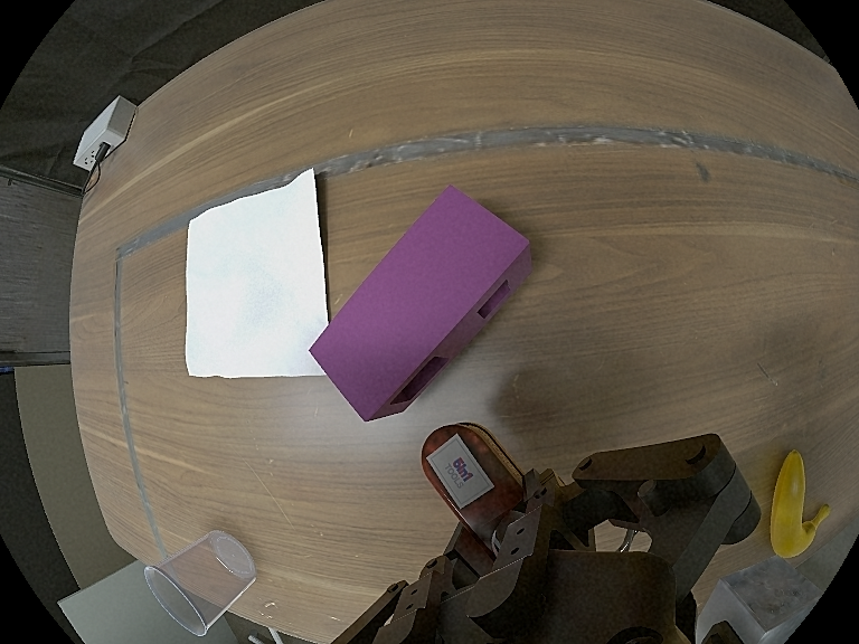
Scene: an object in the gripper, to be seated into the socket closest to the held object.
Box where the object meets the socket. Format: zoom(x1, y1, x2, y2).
zoom(280, 240, 570, 530)
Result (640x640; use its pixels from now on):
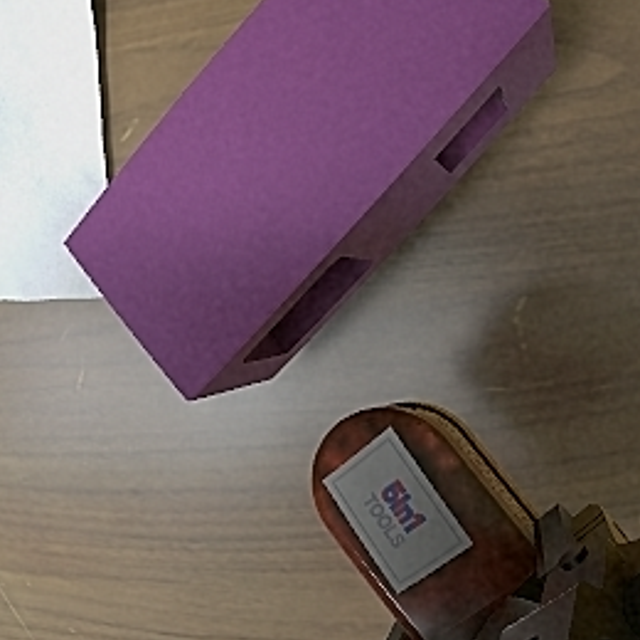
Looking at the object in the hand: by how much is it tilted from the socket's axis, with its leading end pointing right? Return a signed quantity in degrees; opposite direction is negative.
5
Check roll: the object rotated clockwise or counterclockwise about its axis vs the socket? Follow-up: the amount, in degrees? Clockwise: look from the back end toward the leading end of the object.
Clockwise, 2 degrees
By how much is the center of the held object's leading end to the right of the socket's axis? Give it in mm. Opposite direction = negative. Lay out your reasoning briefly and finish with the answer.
Leading end at (355, 418), socket at (311, 310)
Gap along the axis ≈ 27.3 mm
Pushed straight in, it lands at (273, 330)
Its miss has a component of 41.3 px left
Scale that way ≈ 4.26 px/mm
Offset = 41.3 / 4.26 = 9.7 mm
Final answer: -9.7
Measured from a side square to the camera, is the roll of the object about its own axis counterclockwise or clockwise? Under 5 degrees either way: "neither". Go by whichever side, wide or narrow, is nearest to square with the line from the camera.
Counterclockwise
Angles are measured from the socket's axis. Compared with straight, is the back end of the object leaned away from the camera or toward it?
Toward the camera
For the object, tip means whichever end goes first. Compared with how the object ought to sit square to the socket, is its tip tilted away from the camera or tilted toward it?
Away from the camera
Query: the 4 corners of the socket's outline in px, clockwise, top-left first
(338, 256), (376, 260), (288, 353), (237, 364)
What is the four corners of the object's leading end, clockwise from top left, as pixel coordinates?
(310, 443), (356, 404), (394, 397), (354, 431)
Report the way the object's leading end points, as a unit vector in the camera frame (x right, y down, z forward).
[-0.60, -0.69, 0.41]
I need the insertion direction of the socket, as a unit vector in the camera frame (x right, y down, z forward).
[-0.67, -0.66, 0.33]
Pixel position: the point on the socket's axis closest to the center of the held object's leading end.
(389, 392)
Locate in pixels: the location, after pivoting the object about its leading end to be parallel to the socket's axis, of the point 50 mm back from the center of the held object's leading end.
(513, 578)
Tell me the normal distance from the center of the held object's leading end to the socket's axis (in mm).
14.4 mm
